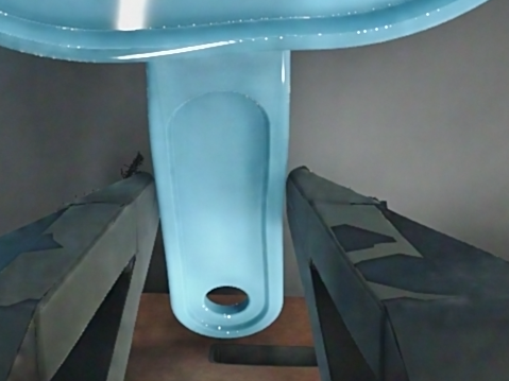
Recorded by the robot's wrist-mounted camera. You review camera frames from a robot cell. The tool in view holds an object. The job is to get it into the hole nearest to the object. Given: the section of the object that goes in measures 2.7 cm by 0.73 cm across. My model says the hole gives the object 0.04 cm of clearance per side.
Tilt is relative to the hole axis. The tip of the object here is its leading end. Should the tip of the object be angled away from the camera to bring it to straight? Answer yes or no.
no
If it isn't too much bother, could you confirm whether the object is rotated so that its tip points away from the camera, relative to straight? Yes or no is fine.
Yes
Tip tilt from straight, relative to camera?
20° away from the camera.
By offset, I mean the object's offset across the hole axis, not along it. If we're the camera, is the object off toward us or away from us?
away from us
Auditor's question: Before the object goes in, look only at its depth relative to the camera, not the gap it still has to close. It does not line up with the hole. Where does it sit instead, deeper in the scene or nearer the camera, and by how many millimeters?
Deeper in the scene, 3 mm
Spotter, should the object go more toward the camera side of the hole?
Yes
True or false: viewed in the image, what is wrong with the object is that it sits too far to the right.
False
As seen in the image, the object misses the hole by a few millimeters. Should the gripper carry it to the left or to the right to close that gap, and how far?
To the right, 11 mm
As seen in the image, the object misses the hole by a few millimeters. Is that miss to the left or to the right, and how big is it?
To the left, 11 mm
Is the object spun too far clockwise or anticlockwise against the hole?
anticlockwise
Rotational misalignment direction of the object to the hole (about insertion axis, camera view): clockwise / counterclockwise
counterclockwise
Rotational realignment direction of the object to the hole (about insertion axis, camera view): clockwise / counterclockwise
clockwise
